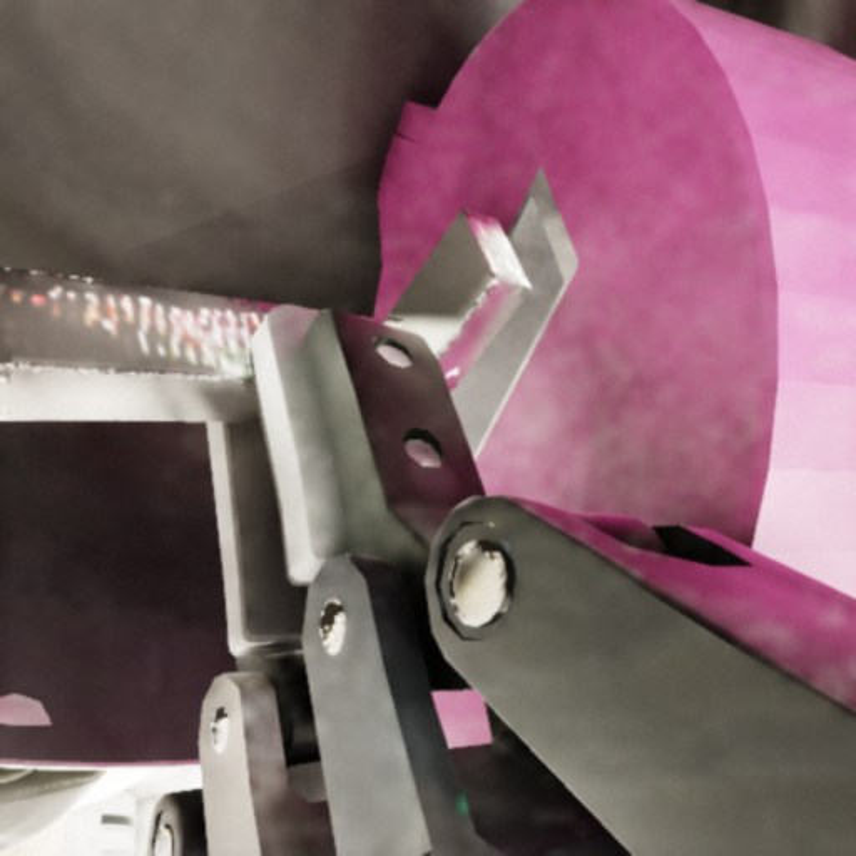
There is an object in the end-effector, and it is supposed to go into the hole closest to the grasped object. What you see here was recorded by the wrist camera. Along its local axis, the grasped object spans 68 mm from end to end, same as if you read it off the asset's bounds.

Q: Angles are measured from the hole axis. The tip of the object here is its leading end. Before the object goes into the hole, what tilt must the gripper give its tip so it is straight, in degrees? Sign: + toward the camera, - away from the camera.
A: +20.2°
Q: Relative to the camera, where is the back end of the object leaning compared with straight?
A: Toward the camera
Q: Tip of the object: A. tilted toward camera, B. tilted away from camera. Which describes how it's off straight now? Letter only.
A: B
